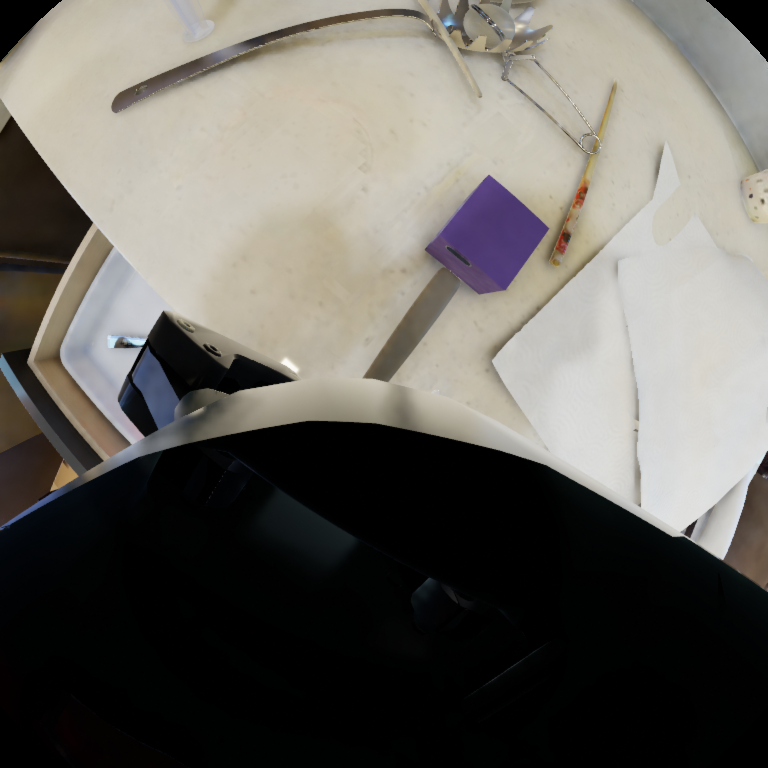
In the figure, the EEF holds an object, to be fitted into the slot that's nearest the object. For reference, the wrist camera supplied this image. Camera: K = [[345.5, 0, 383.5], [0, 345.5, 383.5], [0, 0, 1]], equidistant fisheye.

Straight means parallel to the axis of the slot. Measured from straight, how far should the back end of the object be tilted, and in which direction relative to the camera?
11°, away from the camera
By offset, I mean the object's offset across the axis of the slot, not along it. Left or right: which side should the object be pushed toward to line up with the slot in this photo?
left
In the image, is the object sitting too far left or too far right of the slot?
Right
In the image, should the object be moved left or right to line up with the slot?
Left
